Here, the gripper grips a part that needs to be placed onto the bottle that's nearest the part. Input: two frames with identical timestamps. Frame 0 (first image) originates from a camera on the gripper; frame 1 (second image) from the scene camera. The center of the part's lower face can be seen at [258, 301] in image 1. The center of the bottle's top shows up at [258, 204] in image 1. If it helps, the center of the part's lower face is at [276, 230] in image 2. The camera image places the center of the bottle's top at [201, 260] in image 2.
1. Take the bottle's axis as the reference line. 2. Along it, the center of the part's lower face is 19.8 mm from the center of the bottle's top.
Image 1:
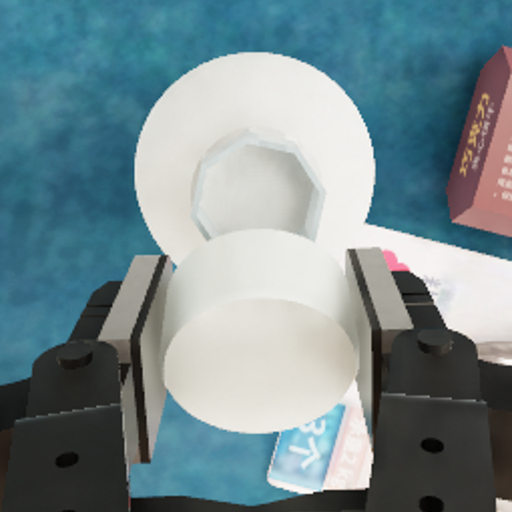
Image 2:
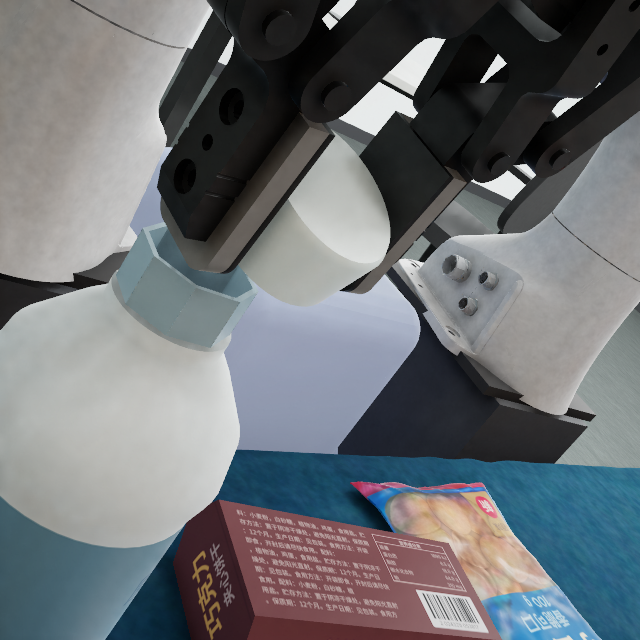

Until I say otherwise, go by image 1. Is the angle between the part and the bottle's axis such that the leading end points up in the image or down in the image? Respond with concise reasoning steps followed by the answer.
Leading end at [258, 301]
10 mm back along its center line: [259, 339]
If it were straight, that would be at [259, 318]
The difference has a component of 22.3 px down in the image
At about 5.25 px/mm, that's 22.3 / 5.25 = 4.2 mm
Its tail end leans asin(4.2 / 10) = 25° that way, so its leading end points up in the image
=> Up
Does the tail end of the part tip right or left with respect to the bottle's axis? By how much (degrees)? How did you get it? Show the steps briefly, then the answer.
Leading end at [258, 301]
10 mm back along its center line: [259, 339]
If it were straight, that would be at [259, 318]
The difference has a component of 0.2 px right
At about 5.42 px/mm, that's 0.2 / 5.42 = 0.0 mm
Its tail end leans asin(0.0 / 10) = 0° that way
=> 0 deg
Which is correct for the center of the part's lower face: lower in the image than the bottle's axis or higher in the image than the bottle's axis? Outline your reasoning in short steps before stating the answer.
Leading end at [258, 301], bottle at [258, 204]
Gap along the axis ≈ 19.8 mm
Pushed straight on, it lands at [256, 273]
Its miss has a component of 68.8 px down in the image
Scale that way ≈ 4.43 px/mm
Offset = 68.8 / 4.43 = 15.5 mm
=> Lower
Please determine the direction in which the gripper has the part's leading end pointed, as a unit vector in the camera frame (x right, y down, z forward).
[-0.04, -0.51, 0.86]
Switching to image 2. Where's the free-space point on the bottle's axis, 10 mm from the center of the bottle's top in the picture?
[222, 226]
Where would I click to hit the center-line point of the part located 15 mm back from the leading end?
[326, 195]
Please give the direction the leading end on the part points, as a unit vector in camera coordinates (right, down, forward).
[-0.70, 0.42, 0.57]
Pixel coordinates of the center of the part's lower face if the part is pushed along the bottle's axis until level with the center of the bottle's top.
[230, 301]
